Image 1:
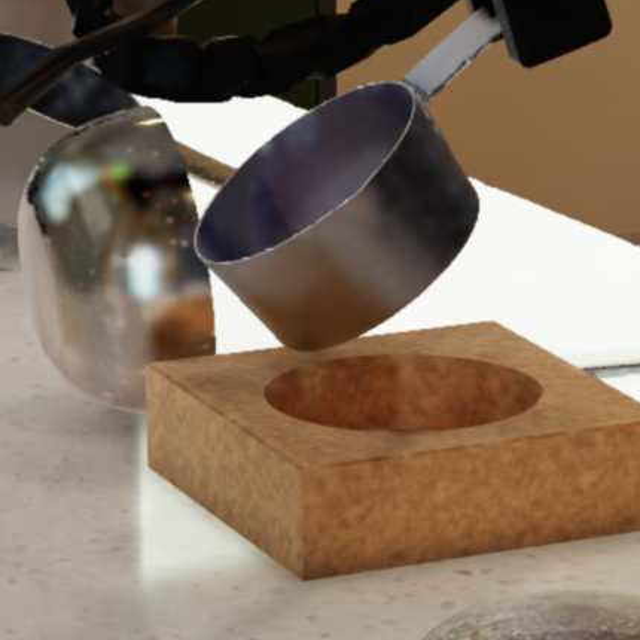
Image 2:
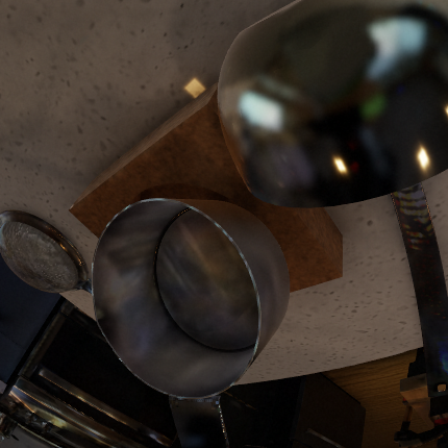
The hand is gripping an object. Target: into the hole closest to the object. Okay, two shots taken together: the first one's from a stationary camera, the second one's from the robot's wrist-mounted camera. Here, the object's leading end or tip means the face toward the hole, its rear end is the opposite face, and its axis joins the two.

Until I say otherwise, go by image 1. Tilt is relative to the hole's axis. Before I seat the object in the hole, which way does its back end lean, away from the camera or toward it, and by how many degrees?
Toward the camera, by 12 degrees.

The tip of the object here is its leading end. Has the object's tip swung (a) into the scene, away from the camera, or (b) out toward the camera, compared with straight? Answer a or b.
a

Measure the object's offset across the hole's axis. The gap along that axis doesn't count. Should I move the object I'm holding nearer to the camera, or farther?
I should move it nearer.

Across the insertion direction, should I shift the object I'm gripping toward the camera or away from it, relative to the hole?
I should shift it toward the camera.

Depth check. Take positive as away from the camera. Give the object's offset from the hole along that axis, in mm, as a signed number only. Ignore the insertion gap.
+17

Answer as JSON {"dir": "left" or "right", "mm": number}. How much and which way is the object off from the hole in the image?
{"dir": "left", "mm": 5}

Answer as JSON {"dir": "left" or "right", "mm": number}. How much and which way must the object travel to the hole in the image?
{"dir": "right", "mm": 5}

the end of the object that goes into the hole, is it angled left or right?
right

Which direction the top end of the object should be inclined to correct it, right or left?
It should be inclined to the right.

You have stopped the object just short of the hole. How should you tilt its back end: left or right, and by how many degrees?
Right, 35°
